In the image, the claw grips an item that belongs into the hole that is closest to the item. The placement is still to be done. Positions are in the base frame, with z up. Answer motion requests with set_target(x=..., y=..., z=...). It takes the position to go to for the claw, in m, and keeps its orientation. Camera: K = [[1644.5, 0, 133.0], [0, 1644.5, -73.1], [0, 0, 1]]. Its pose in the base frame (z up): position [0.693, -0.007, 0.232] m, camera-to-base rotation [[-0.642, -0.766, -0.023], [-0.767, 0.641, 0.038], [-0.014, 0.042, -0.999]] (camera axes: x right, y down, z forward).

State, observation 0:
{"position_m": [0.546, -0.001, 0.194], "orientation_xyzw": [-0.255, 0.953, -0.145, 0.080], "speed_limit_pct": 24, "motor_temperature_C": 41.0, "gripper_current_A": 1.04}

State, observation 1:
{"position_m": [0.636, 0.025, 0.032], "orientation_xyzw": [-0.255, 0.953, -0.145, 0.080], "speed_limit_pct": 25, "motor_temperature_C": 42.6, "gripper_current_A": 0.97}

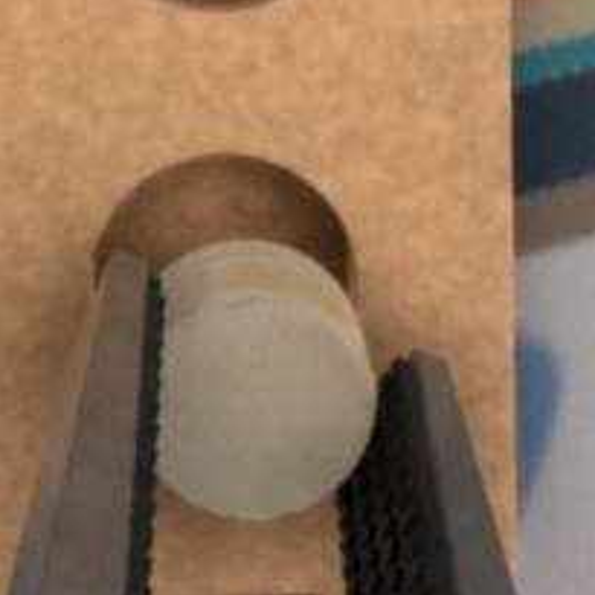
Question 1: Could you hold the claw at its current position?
set_target(x=0.636, y=0.025, z=0.032)
